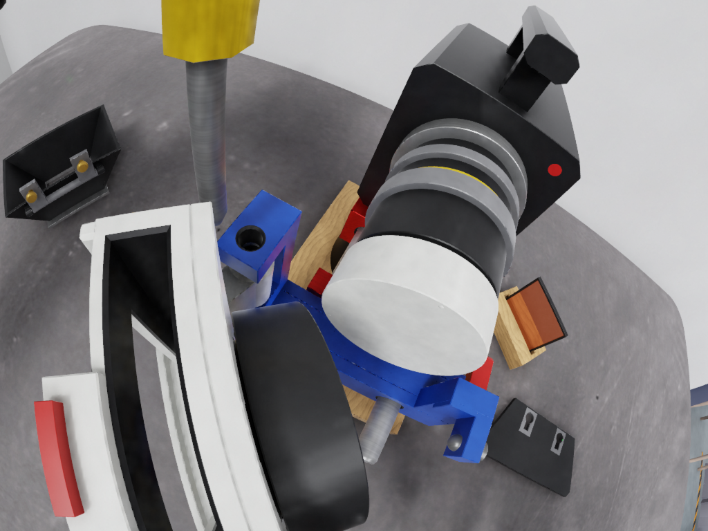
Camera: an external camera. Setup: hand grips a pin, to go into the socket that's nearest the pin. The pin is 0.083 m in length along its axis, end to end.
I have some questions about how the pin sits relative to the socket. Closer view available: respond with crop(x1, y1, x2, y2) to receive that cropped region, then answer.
crop(140, 100, 300, 260)
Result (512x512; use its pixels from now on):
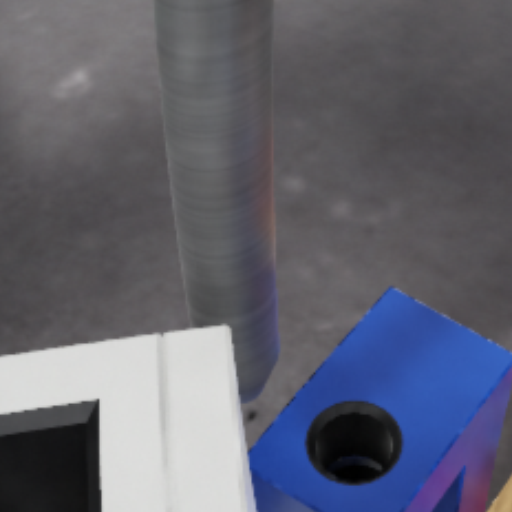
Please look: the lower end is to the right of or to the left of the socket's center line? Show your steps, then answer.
Lower end at (241, 384), socket at (353, 442)
Gap along the axis ≈ 11.6 mm
Pushed straight in, it lands at (251, 456)
Its miss has a component of 103.2 px to the left
Scale that way ≈ 10.44 px/mm
Offset = 103.2 / 10.44 = 9.9 mm
So: Left
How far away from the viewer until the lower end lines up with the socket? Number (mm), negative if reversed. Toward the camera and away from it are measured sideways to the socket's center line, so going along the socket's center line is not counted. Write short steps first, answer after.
Lower end at (241, 384), socket at (353, 442)
Gap along the axis ≈ 11.6 mm
Pushed straight in, it lands at (251, 456)
Its miss has a component of 5.1 px toward the viewer
Scale that way ≈ 9.11 px/mm
Offset = 5.1 / 9.11 = 0.6 mm
So: +0.6
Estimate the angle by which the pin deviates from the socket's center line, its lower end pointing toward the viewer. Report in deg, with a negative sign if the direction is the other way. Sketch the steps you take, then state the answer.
If it were straight, the pin would be seen about 35° from end-on
It's seen about 34° from end-on
Its top leans 35 - 34 = 1° toward the viewer, so its lower end points away from the viewer
So: -1
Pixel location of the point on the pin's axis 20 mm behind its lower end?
(225, 223)
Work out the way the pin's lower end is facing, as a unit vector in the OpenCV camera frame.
[-0.28, 0.44, 0.85]
